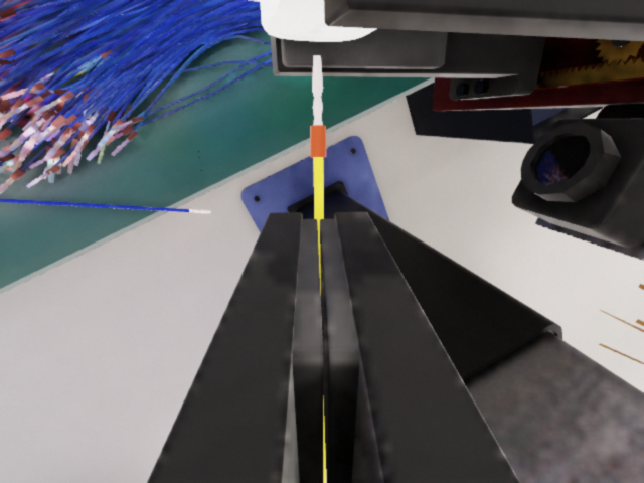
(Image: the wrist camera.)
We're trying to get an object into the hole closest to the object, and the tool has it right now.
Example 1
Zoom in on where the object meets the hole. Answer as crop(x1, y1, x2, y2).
crop(200, 0, 410, 210)
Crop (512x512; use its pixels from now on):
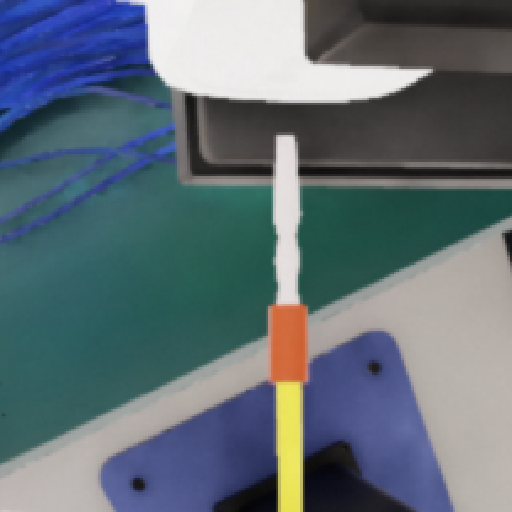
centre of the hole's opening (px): (285, 82)
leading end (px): (285, 138)
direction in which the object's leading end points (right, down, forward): [-0.01, -0.98, -0.22]
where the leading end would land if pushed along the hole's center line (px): (284, 84)

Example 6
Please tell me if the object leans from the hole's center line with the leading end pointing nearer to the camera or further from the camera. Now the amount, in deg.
9 degrees further

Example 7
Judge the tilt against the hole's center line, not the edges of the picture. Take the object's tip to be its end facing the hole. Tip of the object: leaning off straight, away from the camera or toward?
Away

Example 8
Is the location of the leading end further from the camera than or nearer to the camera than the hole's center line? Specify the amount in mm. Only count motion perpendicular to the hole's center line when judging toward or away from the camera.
0.6 mm further
